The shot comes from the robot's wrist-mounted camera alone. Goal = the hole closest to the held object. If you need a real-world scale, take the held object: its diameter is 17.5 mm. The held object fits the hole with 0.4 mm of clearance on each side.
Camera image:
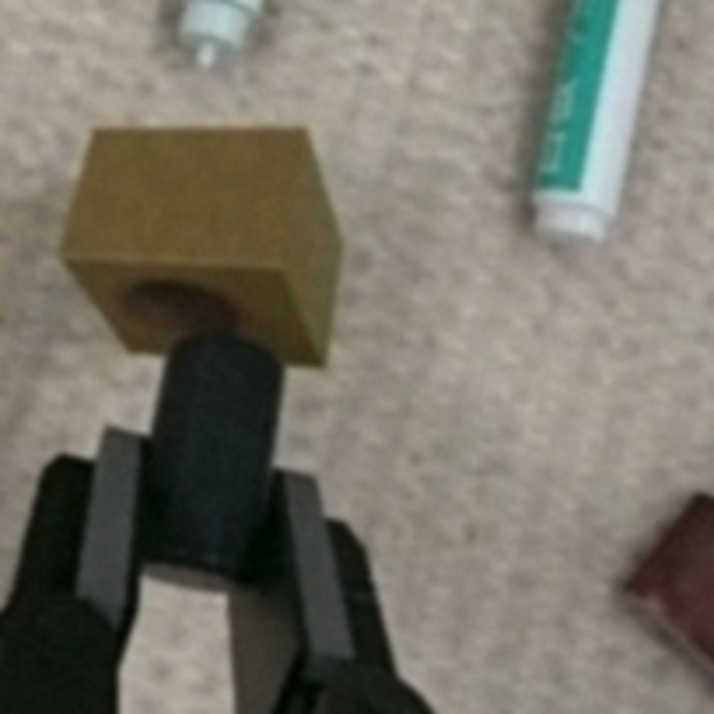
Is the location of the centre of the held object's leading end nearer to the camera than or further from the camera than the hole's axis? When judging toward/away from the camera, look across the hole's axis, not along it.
Nearer
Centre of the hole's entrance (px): (181, 309)
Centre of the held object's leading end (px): (227, 354)
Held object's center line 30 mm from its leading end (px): (190, 566)
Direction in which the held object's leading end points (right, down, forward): [0.20, -0.85, 0.50]
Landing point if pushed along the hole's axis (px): (236, 306)
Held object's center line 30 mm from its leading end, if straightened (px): (187, 565)
